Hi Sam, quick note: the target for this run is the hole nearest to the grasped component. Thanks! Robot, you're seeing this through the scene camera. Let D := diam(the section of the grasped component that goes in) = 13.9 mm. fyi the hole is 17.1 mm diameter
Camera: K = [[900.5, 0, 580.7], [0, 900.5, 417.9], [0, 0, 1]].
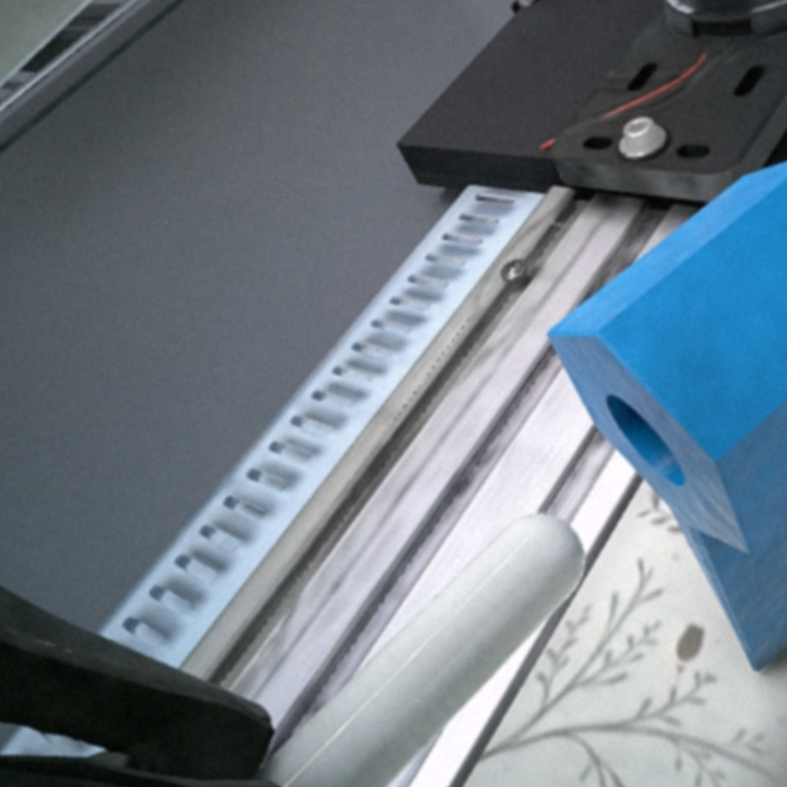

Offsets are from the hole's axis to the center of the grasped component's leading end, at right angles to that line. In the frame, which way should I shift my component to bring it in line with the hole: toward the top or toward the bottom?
top
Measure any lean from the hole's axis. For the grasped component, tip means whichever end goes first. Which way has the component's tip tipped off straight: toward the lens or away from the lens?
Toward the lens, by 6°.
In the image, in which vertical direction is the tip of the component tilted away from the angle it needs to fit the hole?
Up
